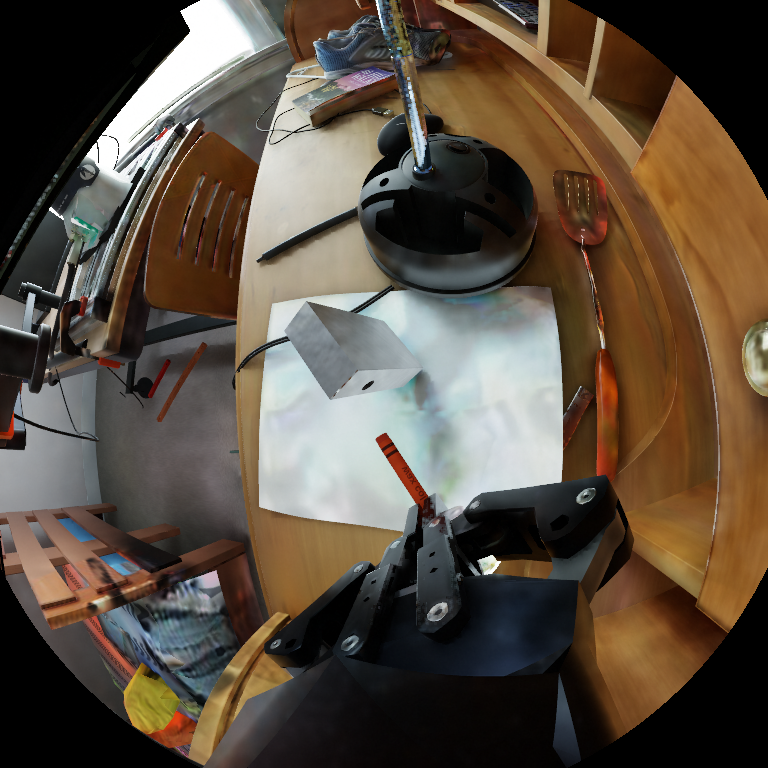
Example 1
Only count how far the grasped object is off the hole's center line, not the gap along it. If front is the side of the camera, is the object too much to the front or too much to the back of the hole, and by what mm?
Too much to the front, 9.7 mm.
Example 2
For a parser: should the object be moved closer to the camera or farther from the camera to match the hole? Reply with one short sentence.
It should be moved farther from the camera.
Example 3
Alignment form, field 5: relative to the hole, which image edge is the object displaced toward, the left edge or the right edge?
Left edge
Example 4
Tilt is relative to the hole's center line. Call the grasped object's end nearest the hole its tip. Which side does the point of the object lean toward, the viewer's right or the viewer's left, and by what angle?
The viewer's right, 4.1°
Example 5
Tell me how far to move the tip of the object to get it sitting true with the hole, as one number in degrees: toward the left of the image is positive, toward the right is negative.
4.1°
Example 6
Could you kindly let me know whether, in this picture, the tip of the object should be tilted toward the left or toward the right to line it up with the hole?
The tip should be tilted toward the left.
